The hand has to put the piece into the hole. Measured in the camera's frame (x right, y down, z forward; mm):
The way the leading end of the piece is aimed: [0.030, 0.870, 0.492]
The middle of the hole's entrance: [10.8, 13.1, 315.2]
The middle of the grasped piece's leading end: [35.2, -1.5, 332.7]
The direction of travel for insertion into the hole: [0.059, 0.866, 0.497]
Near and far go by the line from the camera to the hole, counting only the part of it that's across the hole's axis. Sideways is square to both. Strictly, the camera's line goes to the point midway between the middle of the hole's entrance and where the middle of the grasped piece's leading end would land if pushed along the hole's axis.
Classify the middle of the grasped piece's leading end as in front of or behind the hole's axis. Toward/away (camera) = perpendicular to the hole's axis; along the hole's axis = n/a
behind
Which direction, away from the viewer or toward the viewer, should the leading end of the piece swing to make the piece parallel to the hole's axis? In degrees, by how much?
0°
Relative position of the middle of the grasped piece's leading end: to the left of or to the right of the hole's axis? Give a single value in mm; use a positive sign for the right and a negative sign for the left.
24
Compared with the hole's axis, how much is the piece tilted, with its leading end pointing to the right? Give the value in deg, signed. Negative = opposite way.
-2
